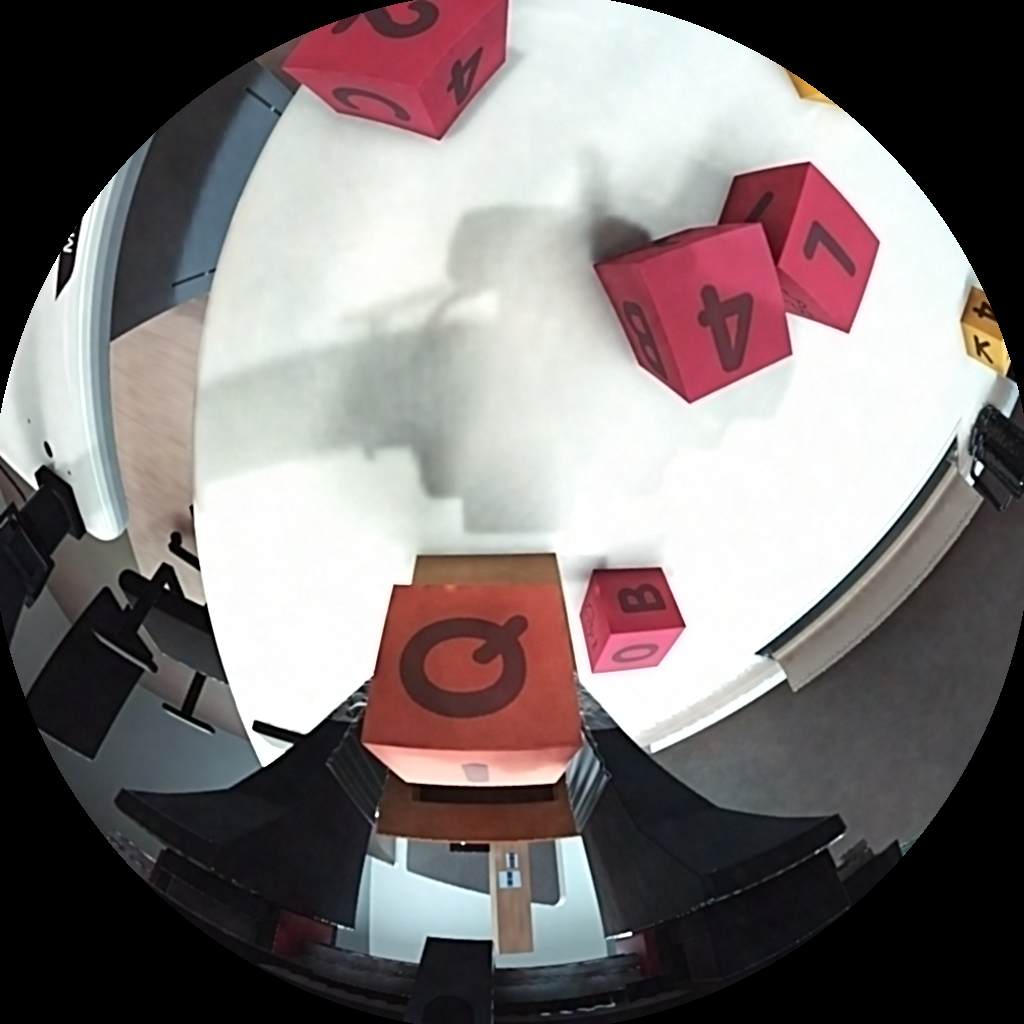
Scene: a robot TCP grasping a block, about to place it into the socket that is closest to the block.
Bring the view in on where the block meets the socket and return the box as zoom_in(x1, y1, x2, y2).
zoom_in(310, 590, 600, 880)
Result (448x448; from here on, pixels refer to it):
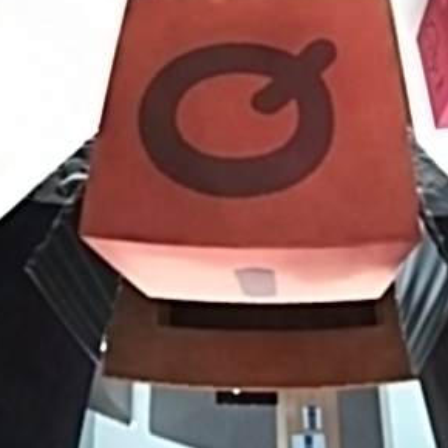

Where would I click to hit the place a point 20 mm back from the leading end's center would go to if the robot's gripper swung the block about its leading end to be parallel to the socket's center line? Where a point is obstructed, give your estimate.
(256, 172)

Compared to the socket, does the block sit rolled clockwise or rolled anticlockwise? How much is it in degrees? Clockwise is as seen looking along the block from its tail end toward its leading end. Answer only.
0.1° clockwise

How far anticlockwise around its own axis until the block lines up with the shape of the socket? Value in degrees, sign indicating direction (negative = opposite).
0.1

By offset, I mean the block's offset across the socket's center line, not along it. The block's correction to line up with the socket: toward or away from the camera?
Toward

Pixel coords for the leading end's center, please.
(262, 203)

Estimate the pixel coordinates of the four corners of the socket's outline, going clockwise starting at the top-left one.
(172, 141), (364, 139), (384, 324), (157, 325)

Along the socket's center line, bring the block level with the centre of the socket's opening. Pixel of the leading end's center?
(266, 223)

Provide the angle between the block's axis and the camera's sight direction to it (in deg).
19.7

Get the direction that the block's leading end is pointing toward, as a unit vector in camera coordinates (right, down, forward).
[-0.03, 0.80, 0.60]

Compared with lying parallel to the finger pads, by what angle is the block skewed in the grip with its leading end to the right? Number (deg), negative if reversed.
-0.4

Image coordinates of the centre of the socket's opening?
(268, 232)

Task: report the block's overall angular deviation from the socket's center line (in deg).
1.1
